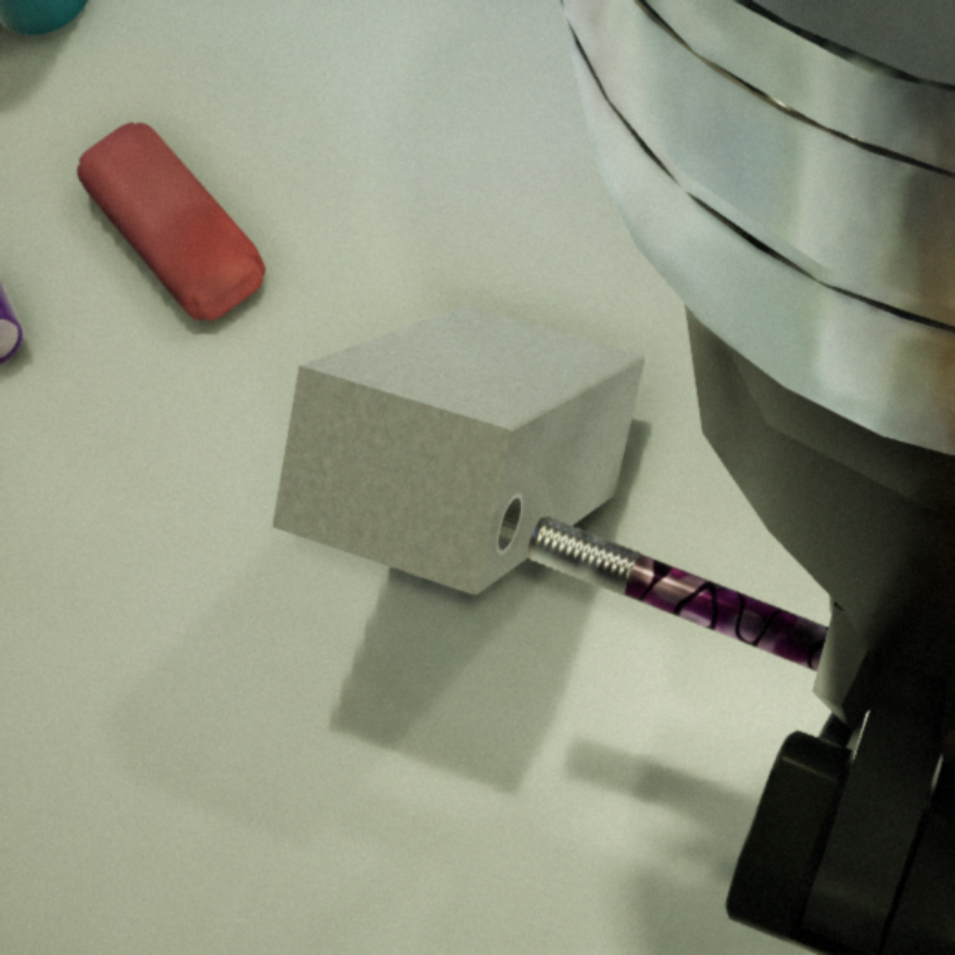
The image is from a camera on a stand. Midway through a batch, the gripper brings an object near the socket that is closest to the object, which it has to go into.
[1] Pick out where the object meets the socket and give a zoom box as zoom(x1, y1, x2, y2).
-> zoom(480, 380, 740, 640)
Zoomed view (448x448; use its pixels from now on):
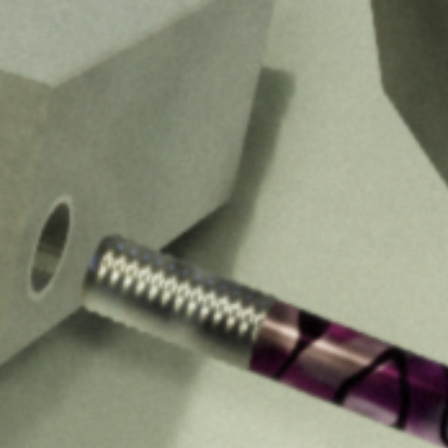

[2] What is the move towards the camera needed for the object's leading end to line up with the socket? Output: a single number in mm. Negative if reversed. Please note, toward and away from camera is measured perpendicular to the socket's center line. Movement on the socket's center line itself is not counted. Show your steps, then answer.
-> Leading end at (93, 268), socket at (50, 247)
Gap along the axis ≈ 6.6 mm
Pushed straight in, it lands at (35, 249)
Its miss has a component of 14.2 px towards the camera
Scale that way ≈ 2.82 px/mm
Offset = 14.2 / 2.82 = 5.0 mm
So: -5.0

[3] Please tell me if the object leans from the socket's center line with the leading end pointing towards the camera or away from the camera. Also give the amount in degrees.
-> Towards, 7 degrees

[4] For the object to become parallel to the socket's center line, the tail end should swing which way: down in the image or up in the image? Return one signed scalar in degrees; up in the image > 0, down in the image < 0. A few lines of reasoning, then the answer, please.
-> Leading end at (93, 268)
30 mm back along its center line: (368, 377)
If it were straight, that would be at (370, 357)
The difference has a component of 19.3 px down in the image
At about 10.02 px/mm, that's 19.3 / 10.02 = 1.9 mm
Its tail end leans asin(1.9 / 30) = 4° that way, so its leading end points up in the image
So: +4
